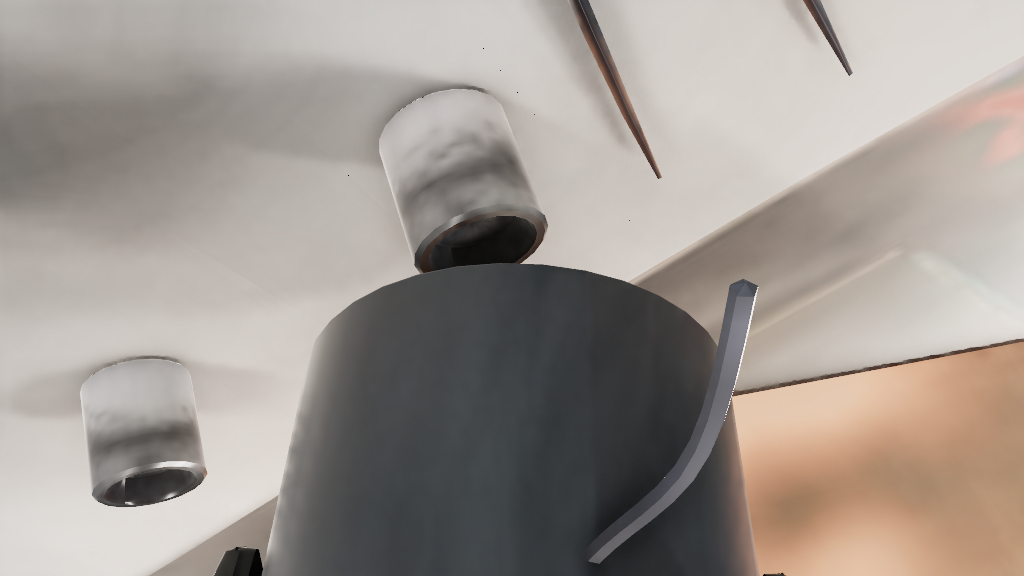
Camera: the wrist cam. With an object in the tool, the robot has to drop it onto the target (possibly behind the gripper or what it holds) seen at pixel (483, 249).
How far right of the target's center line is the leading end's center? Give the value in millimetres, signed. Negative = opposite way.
-1.9
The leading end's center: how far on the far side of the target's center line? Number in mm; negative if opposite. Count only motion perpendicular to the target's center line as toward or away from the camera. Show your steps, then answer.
Leading end at (516, 392), target at (483, 249)
Gap along the axis ≈ 17.1 mm
Pushed straight on, it lands at (477, 278)
Its miss has a component of 25.6 px away from the camera
Scale that way ≈ 3.6 px/mm
Offset = 25.6 / 3.6 = 7.1 mm
Answer: +7.1
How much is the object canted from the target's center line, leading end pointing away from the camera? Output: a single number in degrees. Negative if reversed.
+13
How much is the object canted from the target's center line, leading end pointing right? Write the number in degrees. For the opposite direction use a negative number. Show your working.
Leading end at (516, 392)
20 mm back along its center line: (512, 544)
If it were straight, that would be at (569, 545)
The difference has a component of 52.2 px left
At about 8.71 px/mm, that's 52.2 / 8.71 = 6.0 mm
Its rear end leans asin(6.0 / 20) = 17° that way, so its leading end points right
Answer: +17
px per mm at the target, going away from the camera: 3.8
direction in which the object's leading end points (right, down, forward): [0.03, -0.79, 0.61]
